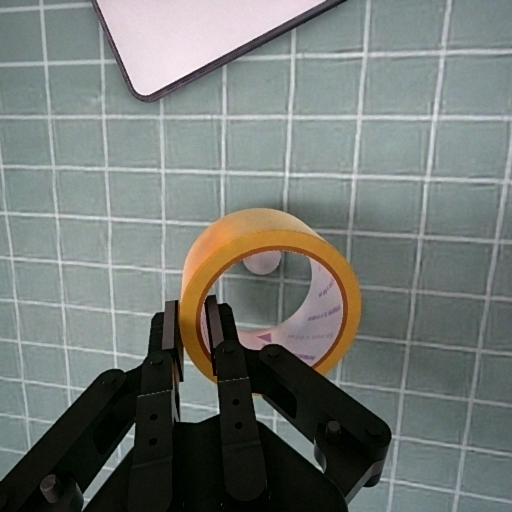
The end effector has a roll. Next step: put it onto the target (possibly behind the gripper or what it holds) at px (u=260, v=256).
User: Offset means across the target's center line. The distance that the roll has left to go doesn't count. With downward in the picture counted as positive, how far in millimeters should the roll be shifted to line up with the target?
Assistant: -10 mm
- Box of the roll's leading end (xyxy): [182, 207, 326, 343]
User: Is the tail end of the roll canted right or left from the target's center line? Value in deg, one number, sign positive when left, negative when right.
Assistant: -19
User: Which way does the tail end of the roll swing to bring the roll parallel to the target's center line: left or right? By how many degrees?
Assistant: Left, 19°
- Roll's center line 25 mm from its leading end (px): [263, 296]
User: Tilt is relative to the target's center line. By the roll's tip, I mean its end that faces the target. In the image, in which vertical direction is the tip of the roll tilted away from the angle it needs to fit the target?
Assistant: Up
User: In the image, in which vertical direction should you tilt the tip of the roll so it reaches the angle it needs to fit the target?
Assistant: Down
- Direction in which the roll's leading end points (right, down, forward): [-0.16, -0.31, 0.94]
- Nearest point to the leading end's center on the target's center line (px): [251, 265]
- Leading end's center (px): [256, 280]
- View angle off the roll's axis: 24°
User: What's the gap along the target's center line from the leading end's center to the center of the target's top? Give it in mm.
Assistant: Unclear when looking along the axis: probably 18 to 46 mm. A look from the side would settle it.
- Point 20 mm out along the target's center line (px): [255, 261]
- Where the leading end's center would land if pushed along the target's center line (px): [264, 269]
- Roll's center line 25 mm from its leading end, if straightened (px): [249, 290]
